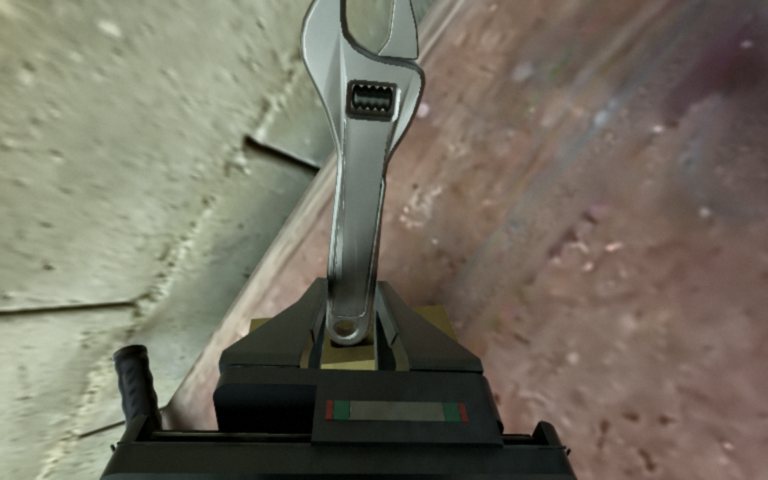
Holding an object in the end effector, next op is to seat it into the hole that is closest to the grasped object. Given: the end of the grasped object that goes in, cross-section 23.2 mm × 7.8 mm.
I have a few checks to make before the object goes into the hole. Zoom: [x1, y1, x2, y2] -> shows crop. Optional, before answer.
[210, 160, 450, 400]
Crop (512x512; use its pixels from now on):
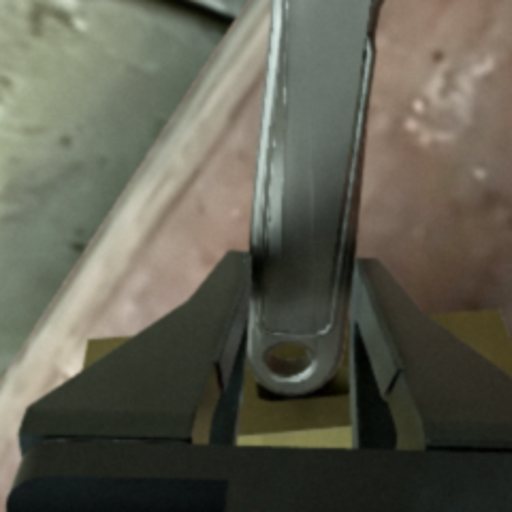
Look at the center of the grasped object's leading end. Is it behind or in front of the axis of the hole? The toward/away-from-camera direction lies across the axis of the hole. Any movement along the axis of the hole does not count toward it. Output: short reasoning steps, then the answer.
Leading end at (290, 388), hole at (307, 382)
Gap along the axis ≈ 7.5 mm
Pushed straight in, it lands at (290, 409)
Its miss has a component of 26.2 px toward the viewer
Scale that way ≈ 3.09 px/mm
Offset = 26.2 / 3.09 = 8.5 mm
Answer: In front
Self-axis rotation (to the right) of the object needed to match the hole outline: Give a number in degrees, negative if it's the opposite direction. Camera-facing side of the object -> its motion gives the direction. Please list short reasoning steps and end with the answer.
Across its leading end, its midline runs from (271, 387) to (309, 389)
Matched to the hole, that would run from (271, 388) to (309, 387)
So it's rolled about 5° to the left
Answer: 5
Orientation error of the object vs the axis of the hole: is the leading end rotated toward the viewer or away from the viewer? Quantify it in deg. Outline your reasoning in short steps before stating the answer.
If it were straight, the object would be seen about 42° from end-on
It's seen about 43° from end-on
Its back end leans 43 - 42 = 1° away from the viewer, so its leading end points toward the viewer
Answer: 1° toward
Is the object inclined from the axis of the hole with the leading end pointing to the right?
No
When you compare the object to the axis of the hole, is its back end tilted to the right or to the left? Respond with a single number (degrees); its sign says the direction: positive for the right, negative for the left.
4
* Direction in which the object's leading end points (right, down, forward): [-0.12, 0.84, 0.53]
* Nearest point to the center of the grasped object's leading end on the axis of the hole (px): (307, 361)
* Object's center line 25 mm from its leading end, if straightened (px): (289, 311)
